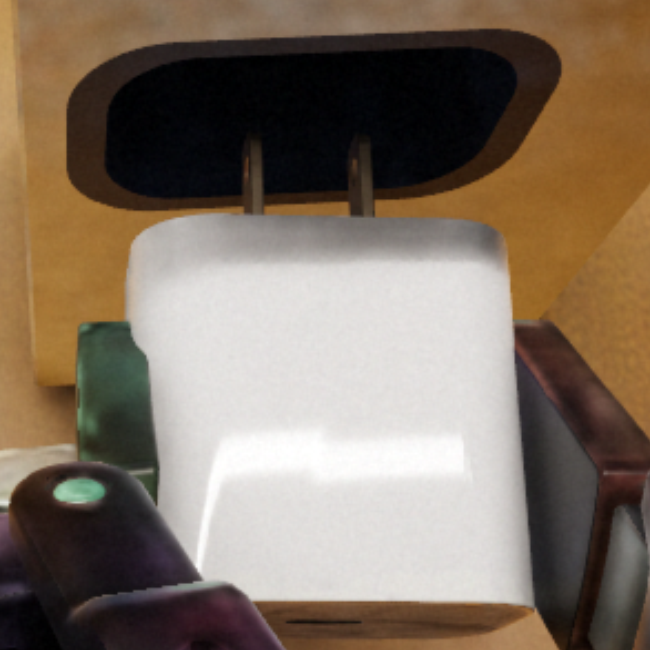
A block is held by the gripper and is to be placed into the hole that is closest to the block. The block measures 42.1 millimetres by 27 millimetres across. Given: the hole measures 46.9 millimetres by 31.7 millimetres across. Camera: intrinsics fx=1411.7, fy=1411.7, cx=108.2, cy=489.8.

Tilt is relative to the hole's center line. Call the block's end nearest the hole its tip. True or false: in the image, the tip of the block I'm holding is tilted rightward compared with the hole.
True
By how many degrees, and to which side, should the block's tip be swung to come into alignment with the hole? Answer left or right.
4 degrees, left
